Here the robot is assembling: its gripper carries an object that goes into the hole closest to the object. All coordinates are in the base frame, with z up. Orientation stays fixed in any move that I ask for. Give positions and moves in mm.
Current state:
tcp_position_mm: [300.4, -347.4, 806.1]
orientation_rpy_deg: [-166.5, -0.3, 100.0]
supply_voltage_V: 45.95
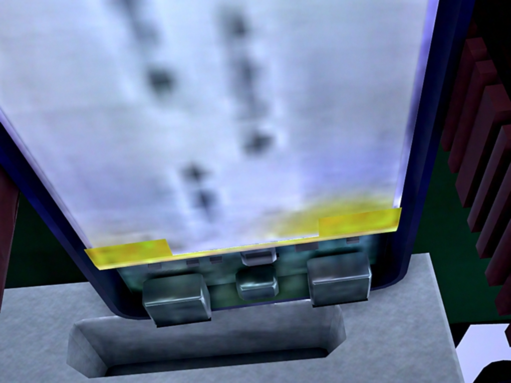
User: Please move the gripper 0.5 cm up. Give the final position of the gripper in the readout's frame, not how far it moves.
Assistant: [300.4, -347.4, 811.1]
